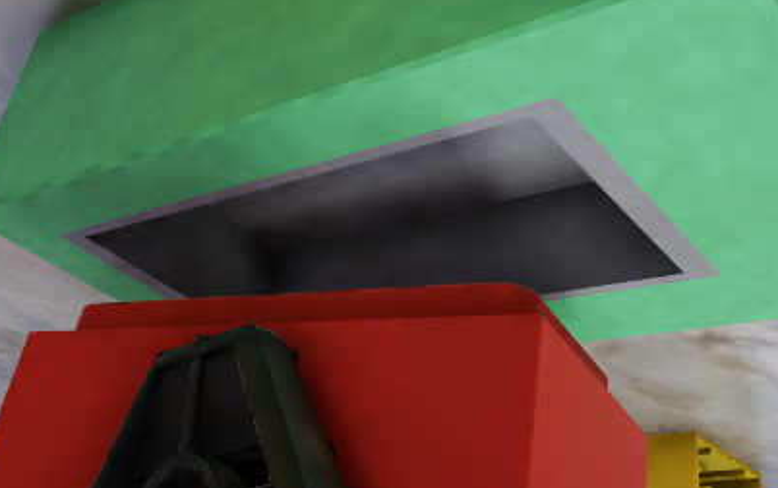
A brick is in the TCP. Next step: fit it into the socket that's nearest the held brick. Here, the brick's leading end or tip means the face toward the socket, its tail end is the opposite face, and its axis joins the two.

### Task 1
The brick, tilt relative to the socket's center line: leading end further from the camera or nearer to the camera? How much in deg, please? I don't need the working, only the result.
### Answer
Nearer, 1°
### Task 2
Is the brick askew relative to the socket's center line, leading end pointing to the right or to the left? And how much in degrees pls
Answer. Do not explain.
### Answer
Right, 1°
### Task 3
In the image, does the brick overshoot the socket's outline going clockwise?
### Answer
Yes.
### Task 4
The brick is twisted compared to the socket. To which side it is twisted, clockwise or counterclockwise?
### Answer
Clockwise
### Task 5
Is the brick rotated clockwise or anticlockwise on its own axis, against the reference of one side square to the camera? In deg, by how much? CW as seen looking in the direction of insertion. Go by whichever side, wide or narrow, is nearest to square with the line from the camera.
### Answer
Anticlockwise, 34°
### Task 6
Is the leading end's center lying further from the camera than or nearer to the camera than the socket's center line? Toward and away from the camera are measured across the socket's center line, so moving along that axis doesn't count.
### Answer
Further
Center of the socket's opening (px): (360, 253)
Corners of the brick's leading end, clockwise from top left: (72, 303), (527, 278), (616, 384), (200, 383)
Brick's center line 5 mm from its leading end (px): (322, 383)
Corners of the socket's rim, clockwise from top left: (84, 236), (531, 116), (684, 273), (255, 338)
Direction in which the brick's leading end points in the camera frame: [0.18, -0.81, 0.56]
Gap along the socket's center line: 9.7 mm
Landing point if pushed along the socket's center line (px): (345, 266)
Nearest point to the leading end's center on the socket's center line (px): (346, 330)
